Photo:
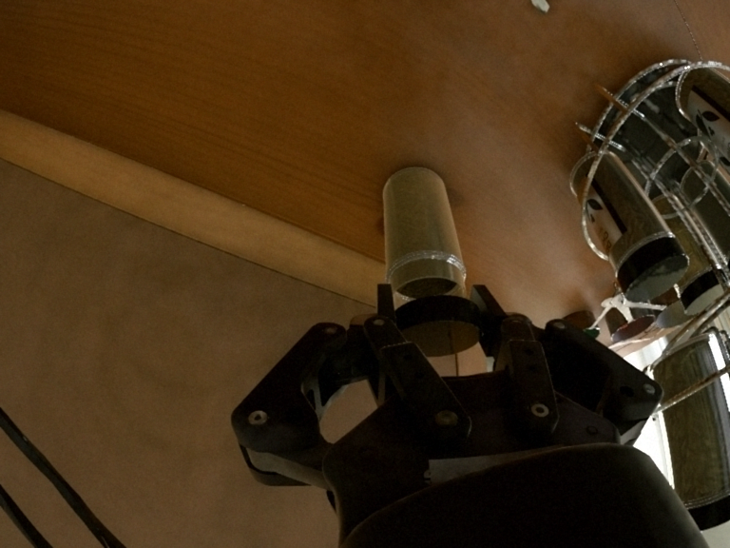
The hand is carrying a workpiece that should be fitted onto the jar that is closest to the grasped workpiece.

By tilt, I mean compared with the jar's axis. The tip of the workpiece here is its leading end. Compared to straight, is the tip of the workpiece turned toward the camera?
Yes

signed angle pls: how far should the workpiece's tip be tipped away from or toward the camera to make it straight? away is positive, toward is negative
+2°

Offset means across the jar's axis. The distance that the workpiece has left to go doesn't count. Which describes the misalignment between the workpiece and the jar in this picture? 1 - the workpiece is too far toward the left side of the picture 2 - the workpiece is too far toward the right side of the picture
2
